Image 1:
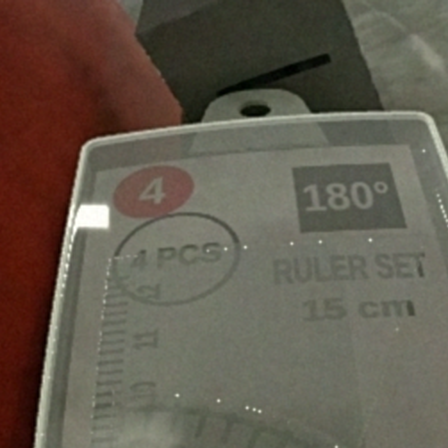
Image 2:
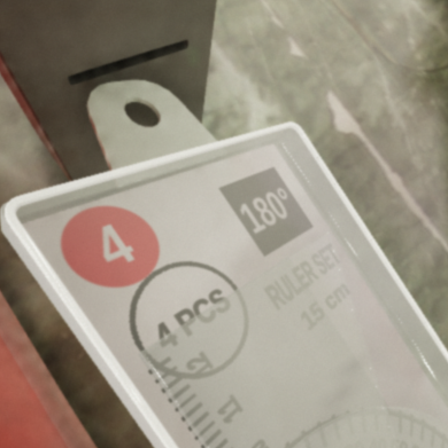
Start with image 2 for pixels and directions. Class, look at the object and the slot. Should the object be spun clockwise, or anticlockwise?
anticlockwise

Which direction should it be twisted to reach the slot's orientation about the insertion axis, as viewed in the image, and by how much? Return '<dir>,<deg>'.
counterclockwise,18

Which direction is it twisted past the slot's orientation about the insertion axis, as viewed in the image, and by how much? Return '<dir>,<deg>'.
clockwise,18

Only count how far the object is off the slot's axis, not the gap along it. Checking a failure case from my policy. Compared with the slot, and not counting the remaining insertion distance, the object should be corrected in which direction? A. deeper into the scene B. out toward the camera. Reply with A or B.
A

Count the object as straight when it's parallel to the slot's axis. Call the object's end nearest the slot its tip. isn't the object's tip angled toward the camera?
yes

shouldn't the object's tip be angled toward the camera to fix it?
no

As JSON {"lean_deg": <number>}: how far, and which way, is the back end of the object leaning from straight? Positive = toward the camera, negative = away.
{"lean_deg": -2}

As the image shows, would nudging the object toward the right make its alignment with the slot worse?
No
